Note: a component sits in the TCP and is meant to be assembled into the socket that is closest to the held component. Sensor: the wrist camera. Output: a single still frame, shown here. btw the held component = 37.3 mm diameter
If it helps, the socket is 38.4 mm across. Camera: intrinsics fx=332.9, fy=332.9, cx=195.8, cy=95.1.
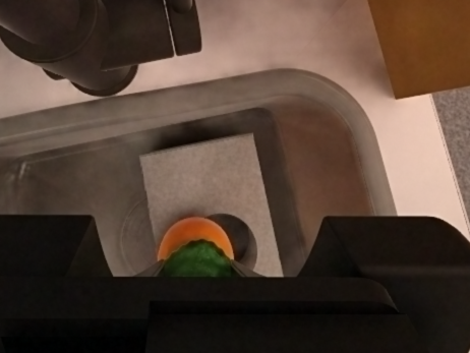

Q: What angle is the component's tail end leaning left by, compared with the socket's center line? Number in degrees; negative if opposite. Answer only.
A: 0
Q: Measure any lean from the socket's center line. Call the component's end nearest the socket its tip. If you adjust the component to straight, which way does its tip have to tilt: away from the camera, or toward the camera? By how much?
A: Toward the camera, 3 degrees
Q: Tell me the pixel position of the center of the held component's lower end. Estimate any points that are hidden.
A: (195, 253)
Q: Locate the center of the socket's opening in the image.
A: (221, 251)
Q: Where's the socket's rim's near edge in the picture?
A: (215, 213)
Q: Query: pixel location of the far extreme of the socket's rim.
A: (226, 289)
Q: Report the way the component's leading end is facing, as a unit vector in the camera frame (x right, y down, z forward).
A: [0.00, 0.18, 0.98]
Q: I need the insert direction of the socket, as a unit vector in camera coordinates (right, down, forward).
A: [-0.01, 0.12, 0.99]
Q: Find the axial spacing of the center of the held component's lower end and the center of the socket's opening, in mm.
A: 1.4
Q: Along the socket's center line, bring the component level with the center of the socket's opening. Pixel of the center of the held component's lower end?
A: (195, 252)
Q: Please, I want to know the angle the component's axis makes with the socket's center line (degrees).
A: 3
